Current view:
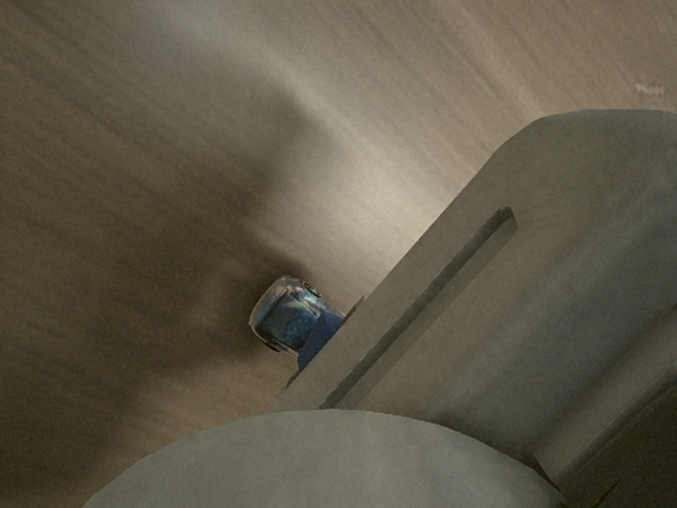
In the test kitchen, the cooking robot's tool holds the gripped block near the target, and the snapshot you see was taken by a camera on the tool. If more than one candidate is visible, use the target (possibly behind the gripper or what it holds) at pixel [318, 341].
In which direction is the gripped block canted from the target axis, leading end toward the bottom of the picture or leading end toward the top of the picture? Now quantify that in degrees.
5° up
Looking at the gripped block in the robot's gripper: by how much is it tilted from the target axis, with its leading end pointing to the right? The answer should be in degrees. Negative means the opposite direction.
7
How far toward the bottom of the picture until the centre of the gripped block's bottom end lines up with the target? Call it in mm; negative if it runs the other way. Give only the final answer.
4
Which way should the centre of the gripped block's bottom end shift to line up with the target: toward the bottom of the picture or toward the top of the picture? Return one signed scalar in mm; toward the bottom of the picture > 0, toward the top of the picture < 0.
4
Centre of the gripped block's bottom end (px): [335, 343]
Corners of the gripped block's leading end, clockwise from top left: [322, 309], [373, 328], [347, 375], [296, 358]
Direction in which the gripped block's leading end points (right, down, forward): [-0.19, -0.33, 0.92]
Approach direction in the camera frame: [-0.31, -0.24, 0.92]
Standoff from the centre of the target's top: 12 mm
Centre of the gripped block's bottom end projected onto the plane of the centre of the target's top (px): [327, 332]
